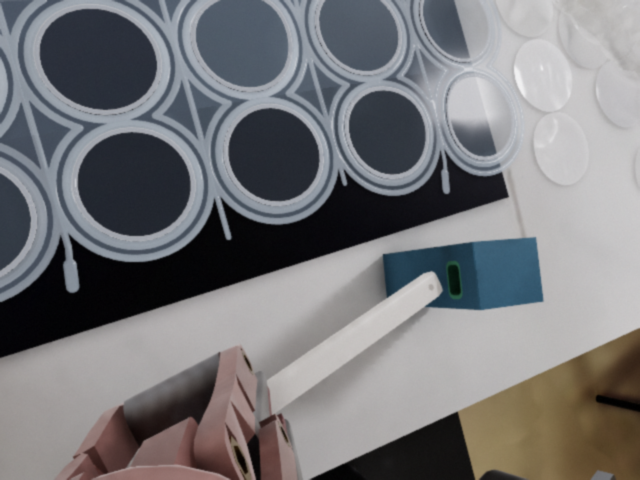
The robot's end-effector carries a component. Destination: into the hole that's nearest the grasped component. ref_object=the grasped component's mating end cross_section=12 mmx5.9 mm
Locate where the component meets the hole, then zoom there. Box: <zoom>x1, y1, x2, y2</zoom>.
<zoom>360, 220, 510, 370</zoom>
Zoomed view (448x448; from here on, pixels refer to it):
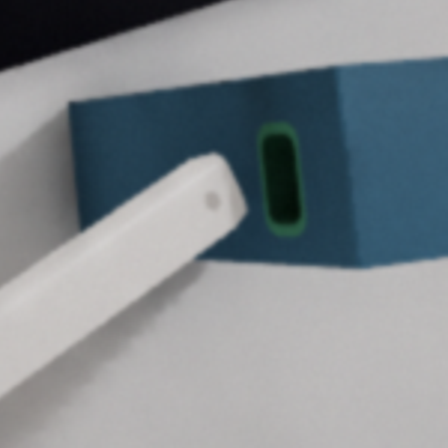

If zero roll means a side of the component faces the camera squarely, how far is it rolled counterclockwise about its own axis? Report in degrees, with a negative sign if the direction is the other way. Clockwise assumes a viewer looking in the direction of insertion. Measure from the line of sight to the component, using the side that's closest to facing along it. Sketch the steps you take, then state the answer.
Across its leading end, its midline runs from (214, 150) to (243, 213)
Square to the camera, that would run from (208, 153) to (250, 210)
So it's rolled about 19° clockwise
So: -19

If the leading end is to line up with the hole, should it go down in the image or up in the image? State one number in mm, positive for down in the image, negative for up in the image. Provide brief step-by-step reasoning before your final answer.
Leading end at (229, 182), hole at (281, 179)
Gap along the axis ≈ 9.5 mm
Pushed straight in, it lands at (280, 176)
Its miss has a component of 2.8 px up in the image
Scale that way ≈ 6.41 px/mm
Offset = 2.8 / 6.41 = 0.4 mm
So: 0.4

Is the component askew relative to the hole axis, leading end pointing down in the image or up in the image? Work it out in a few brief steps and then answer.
Leading end at (229, 182)
30 mm back along its center line: (95, 275)
If it were straight, that would be at (58, 200)
The difference has a component of 78.3 px down in the image
At about 6.92 px/mm, that's 78.3 / 6.92 = 11.3 mm
Its back end leans asin(11.3 / 30) = 22° that way, so its leading end points up in the image
So: Up

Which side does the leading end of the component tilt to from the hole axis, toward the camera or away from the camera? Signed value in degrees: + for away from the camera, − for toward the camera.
8

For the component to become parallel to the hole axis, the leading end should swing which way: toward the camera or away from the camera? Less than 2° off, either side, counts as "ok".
Toward

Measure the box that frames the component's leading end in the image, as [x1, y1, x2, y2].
[207, 150, 251, 213]

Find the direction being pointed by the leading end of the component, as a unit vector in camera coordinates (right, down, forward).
[0.76, -0.41, 0.50]
